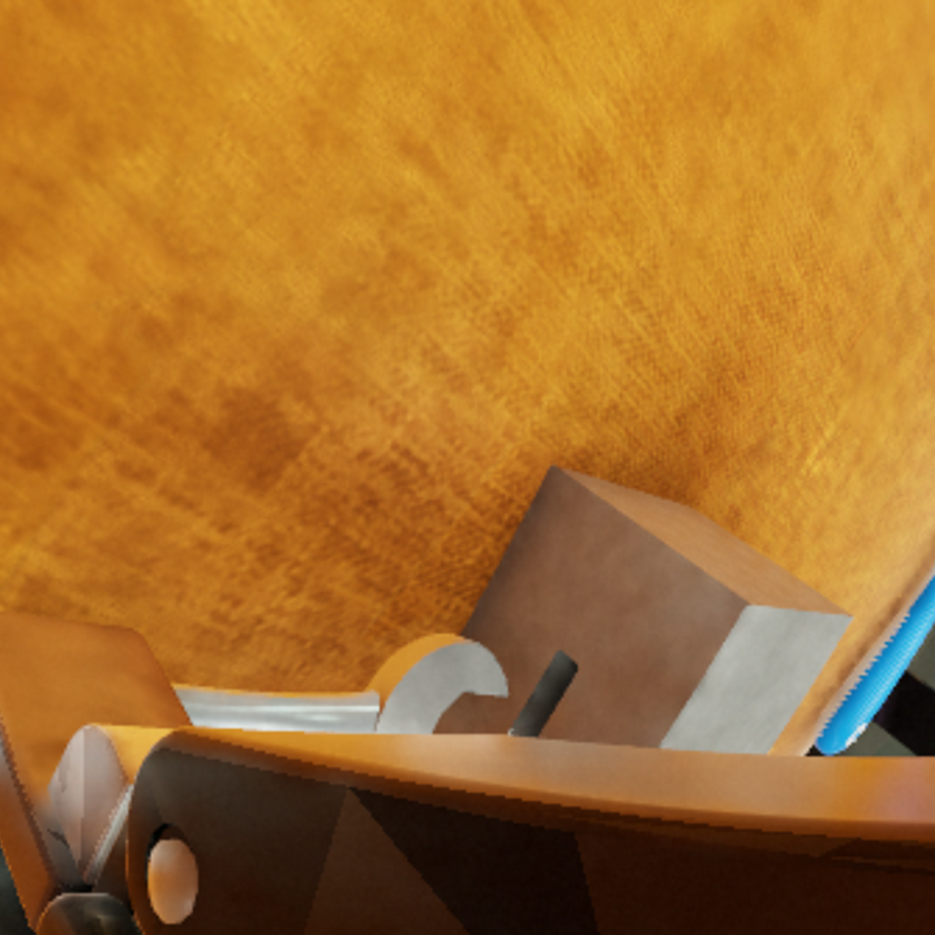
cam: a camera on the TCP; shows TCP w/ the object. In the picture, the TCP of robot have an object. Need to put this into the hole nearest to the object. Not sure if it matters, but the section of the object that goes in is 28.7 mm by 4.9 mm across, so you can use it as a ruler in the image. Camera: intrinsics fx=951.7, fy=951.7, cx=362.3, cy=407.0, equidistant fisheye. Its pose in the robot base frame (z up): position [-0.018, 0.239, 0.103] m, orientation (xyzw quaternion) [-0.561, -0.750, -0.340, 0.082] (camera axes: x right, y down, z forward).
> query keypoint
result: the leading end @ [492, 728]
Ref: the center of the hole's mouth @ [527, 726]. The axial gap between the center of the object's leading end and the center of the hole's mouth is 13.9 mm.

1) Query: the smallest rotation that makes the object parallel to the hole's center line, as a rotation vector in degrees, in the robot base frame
[0, 0, 1]
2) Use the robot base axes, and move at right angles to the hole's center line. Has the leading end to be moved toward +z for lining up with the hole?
no
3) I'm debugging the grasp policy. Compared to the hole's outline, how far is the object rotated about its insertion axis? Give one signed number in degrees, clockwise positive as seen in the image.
-21°
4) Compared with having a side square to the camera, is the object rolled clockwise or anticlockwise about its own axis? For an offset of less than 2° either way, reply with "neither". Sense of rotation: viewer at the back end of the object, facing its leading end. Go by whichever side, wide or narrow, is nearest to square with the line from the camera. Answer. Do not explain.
clockwise
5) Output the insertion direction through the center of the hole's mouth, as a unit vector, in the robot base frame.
[0.09, 1.00, 0.00]
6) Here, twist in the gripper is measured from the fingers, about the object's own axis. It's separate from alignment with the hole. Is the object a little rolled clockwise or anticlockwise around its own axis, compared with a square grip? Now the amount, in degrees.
anticlockwise, 22°
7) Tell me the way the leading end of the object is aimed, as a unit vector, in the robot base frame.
[0.10, 0.99, 0.00]
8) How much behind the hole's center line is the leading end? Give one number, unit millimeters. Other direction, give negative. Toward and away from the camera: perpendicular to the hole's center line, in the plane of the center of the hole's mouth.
-4.0
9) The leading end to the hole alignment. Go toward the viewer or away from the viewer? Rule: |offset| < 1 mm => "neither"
away
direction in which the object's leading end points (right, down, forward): [0.75, 0.23, 0.62]
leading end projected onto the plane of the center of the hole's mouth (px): [546, 725]
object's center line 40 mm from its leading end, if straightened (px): [289, 729]
